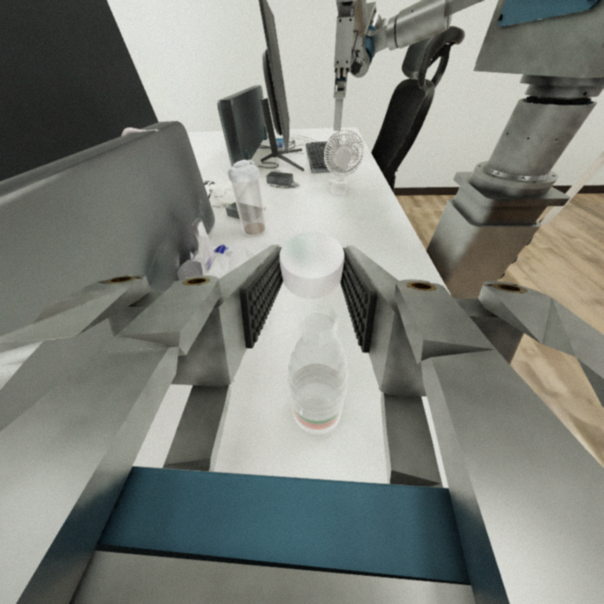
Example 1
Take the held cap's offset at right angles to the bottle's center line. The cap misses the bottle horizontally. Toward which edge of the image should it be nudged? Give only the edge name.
right
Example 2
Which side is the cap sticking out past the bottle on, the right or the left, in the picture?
left
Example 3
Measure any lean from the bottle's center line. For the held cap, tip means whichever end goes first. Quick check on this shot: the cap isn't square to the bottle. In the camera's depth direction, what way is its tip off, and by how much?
Away from the camera, 11°
